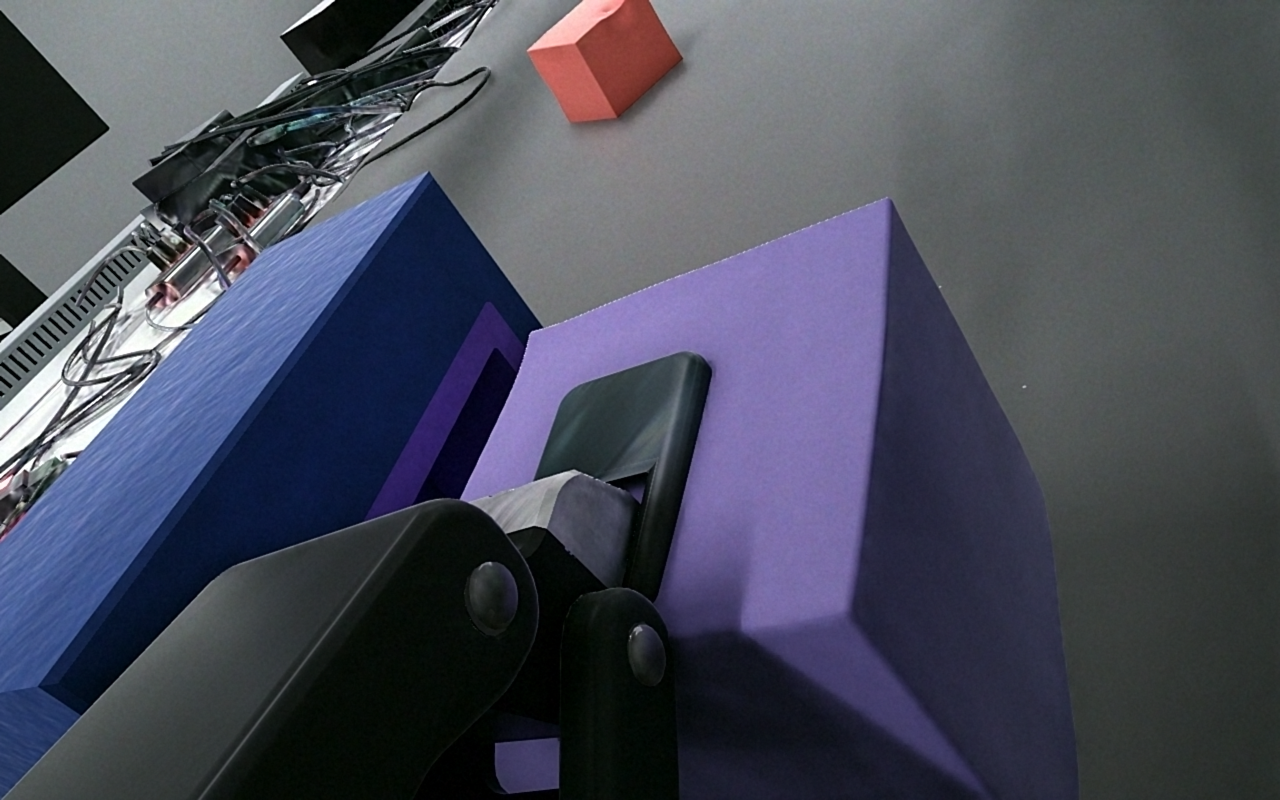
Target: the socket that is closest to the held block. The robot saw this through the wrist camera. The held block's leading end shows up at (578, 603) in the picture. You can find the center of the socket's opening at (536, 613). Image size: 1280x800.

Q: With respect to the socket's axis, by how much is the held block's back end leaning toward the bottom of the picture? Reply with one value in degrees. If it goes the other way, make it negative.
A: -1
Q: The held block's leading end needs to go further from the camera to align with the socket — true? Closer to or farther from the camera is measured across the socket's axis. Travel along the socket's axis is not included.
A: Yes
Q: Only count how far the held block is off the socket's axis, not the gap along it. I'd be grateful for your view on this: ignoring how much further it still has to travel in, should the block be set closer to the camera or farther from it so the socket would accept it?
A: farther
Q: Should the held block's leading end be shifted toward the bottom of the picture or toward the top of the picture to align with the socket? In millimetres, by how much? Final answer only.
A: 0.5 mm down
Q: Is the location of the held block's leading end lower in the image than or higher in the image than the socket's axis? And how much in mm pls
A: 0.5 mm higher
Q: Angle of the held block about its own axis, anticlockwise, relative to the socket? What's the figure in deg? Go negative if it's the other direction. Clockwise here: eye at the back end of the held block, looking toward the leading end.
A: 1
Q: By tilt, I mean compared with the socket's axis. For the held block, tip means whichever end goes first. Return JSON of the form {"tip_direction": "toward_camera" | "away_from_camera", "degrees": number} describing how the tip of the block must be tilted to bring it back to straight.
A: {"tip_direction": "toward_camera", "degrees": 3}
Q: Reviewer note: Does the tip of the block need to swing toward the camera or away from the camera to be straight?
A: The tip needs to swing 3° toward the camera.
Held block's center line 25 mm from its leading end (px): (719, 577)
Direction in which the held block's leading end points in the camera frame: [-0.81, 0.25, 0.52]
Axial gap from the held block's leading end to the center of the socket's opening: 8.6 mm
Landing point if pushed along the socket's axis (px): (533, 610)
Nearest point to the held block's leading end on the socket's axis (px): (581, 606)
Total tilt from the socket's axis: 3°
